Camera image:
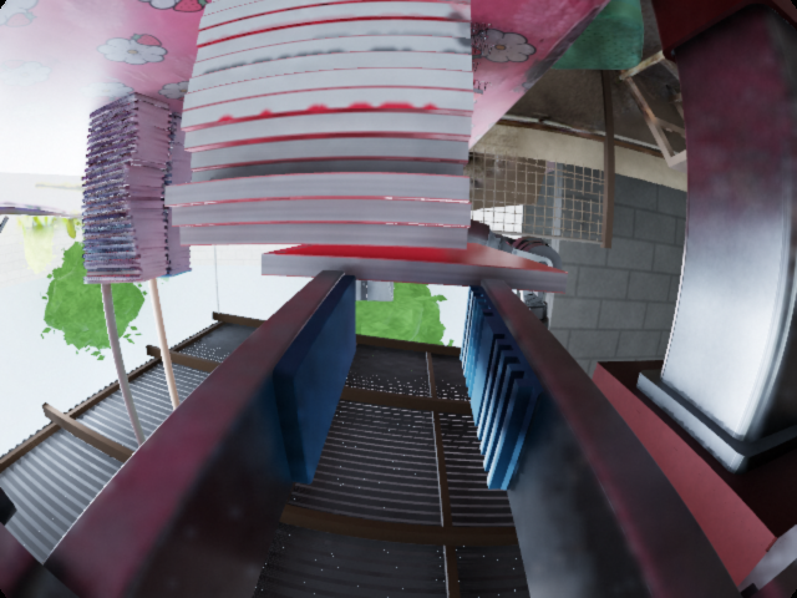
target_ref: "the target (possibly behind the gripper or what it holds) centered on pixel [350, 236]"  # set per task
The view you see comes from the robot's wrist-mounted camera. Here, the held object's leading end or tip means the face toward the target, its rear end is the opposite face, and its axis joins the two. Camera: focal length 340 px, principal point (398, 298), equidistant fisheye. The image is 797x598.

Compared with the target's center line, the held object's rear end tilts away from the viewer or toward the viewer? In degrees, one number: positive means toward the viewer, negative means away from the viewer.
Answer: -0.2
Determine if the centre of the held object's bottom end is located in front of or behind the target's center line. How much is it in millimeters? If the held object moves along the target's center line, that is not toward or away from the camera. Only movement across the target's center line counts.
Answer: Can't tell exactly from this view: probably between 19.0 mm in front and 4.0 mm behind. A closer look or another angle would help.
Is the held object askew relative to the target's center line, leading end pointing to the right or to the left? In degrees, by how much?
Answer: right, 1.0°
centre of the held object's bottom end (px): (413, 244)
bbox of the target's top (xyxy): [178, 232, 468, 251]
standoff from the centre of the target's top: 2.6 mm
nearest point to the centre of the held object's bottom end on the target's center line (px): (350, 242)
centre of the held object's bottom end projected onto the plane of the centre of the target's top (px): (413, 238)
